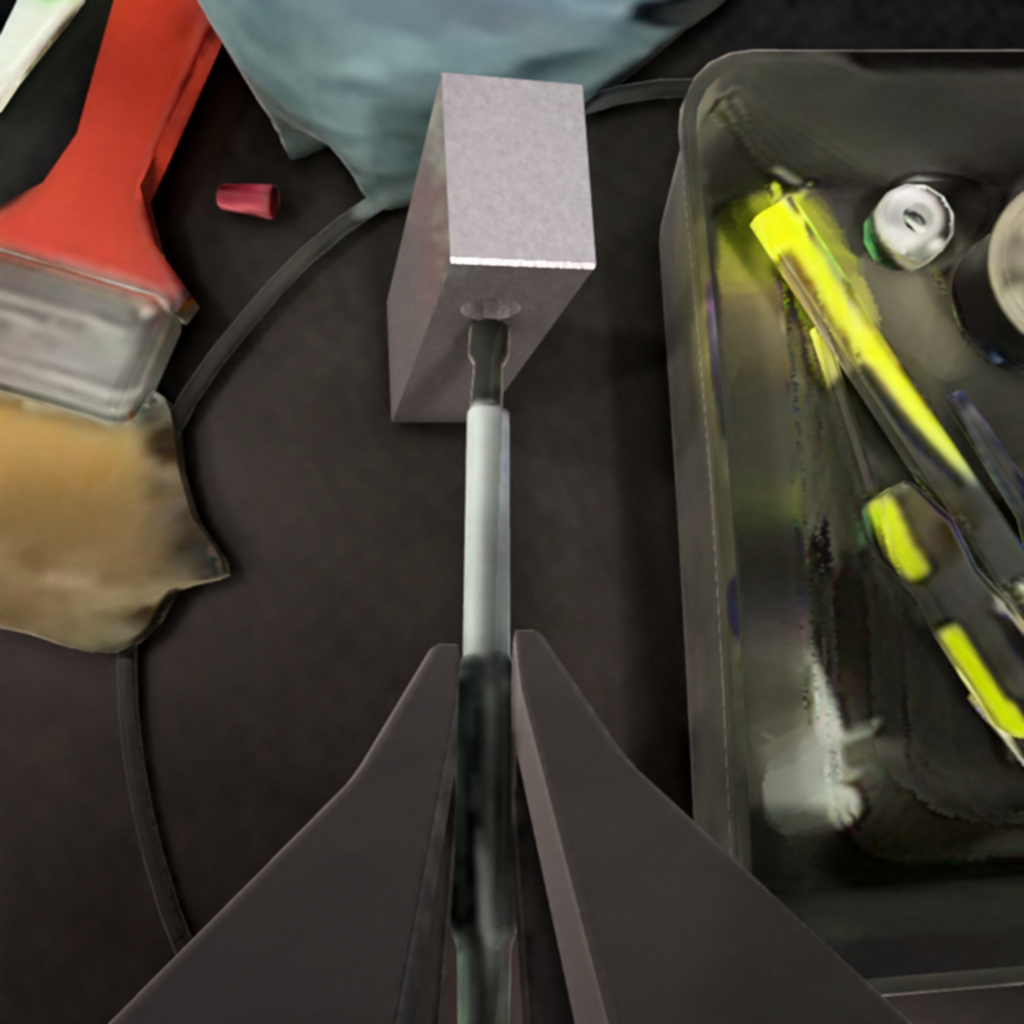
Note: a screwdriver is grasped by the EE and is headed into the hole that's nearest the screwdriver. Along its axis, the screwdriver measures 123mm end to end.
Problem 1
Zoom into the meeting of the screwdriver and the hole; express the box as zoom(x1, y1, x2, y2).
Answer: zoom(330, 270, 570, 510)
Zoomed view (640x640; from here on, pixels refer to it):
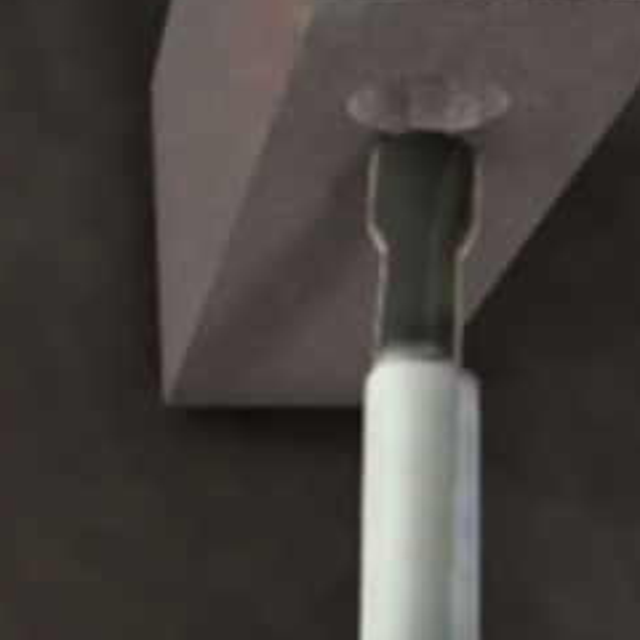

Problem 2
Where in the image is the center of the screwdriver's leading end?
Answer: (426, 151)

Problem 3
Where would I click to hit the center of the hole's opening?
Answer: (428, 105)

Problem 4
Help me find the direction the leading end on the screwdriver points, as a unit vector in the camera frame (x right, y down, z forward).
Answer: [0.00, -0.93, 0.36]

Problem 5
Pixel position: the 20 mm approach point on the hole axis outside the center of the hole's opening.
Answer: (448, 466)

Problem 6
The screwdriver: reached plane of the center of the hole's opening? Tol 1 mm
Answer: yes

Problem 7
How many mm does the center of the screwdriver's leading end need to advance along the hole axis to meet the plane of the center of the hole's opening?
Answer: 1.0 mm

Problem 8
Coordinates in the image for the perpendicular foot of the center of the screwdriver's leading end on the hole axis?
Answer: (429, 121)

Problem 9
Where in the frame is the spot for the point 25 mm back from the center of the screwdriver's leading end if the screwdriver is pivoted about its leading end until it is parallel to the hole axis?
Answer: (450, 592)

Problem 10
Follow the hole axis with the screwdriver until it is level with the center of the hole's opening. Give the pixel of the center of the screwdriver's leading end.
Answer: (425, 134)

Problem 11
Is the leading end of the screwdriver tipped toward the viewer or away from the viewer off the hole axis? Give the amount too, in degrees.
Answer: away, 11.8°

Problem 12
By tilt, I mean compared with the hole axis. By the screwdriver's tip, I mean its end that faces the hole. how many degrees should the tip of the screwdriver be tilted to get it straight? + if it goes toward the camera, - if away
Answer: +11.8°

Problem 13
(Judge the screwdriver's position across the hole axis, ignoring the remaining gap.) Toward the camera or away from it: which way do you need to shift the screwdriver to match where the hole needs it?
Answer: Toward

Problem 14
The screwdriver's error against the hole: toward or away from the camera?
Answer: Away
